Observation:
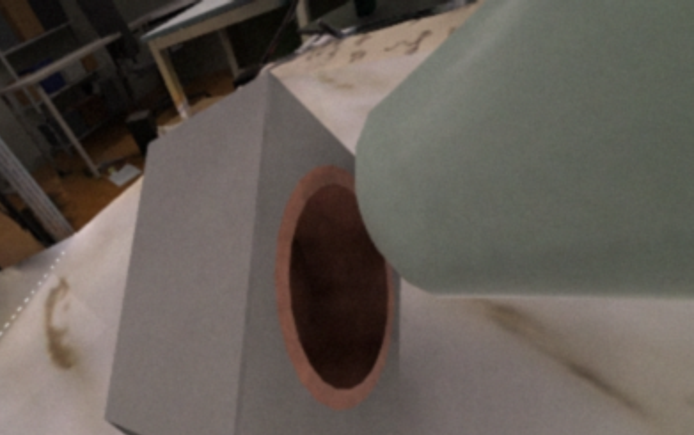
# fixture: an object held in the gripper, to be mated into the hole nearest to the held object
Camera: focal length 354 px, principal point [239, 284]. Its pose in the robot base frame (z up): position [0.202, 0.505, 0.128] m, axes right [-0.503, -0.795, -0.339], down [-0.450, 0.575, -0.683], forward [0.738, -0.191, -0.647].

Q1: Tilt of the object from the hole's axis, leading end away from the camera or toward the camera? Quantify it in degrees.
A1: Toward, 9°
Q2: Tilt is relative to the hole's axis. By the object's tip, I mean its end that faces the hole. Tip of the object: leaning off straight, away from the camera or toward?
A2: Toward
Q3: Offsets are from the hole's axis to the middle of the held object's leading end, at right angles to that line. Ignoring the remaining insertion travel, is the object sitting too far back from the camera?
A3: No.
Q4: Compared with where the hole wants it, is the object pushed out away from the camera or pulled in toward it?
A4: Pulled in
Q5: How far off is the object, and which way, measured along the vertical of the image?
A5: 12.6 mm toward the top
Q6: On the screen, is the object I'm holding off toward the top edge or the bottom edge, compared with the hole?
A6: top
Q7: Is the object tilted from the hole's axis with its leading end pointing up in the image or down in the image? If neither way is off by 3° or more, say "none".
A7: Down
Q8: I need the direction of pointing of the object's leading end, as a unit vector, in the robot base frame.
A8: [0.68, 0.67, -0.30]
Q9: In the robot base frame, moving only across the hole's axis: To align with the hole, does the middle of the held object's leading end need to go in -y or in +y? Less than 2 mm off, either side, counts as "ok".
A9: ok
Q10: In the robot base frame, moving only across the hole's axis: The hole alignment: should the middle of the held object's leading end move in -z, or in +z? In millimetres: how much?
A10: -z, 13.3 mm
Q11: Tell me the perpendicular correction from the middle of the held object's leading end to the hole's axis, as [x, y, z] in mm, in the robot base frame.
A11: [-4.5, 1.3, -13.3]
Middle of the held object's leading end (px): [367, 220]
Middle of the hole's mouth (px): [348, 285]
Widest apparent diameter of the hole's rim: 207 px
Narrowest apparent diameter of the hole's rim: 98 px
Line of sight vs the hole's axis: 64°
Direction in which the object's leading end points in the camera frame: [-0.77, 0.29, 0.56]
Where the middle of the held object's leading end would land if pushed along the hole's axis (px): [328, 227]
